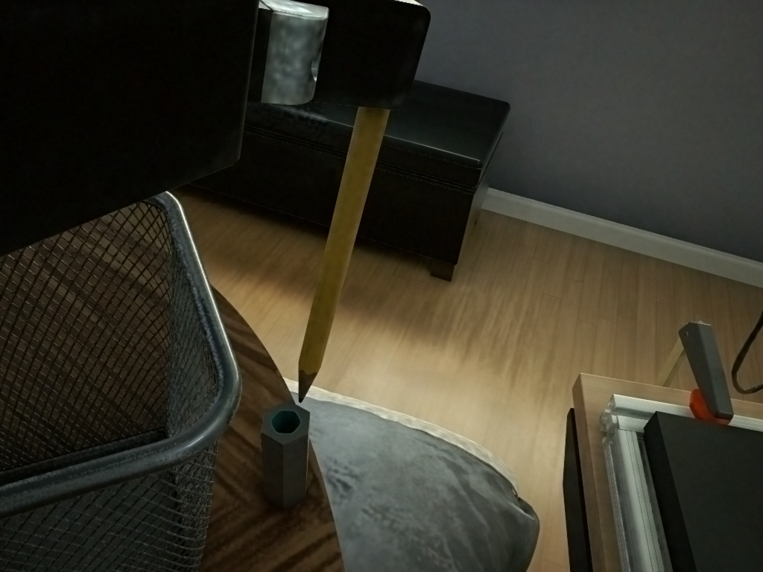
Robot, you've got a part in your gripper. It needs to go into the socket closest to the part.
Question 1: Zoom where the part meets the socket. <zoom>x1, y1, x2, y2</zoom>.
<zoom>250, 340, 390, 480</zoom>
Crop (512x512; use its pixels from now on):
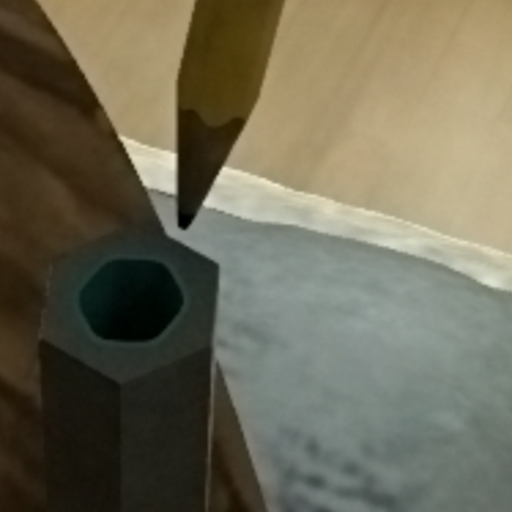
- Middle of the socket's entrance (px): (131, 299)
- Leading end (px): (182, 227)
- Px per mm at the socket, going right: 11.2
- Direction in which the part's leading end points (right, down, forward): [-0.25, 0.79, 0.56]
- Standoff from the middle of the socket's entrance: 1 mm
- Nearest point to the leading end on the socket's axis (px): (131, 292)
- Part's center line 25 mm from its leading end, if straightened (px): (187, 51)
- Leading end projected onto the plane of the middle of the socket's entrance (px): (182, 234)

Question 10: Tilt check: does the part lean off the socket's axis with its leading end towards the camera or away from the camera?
Towards

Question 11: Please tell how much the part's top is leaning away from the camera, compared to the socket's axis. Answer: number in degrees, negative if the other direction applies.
5

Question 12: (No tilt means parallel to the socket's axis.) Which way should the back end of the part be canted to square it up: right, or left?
It should be canted left.

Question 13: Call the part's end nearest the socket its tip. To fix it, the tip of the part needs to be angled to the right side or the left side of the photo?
It needs to be angled to the right side.

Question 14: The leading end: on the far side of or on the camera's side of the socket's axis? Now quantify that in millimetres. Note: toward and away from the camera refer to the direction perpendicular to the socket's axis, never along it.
Far side, 7 mm

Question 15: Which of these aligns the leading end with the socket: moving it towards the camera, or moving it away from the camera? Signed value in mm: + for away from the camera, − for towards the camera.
-7

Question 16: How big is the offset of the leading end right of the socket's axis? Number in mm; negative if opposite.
5

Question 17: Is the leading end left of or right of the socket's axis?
Right
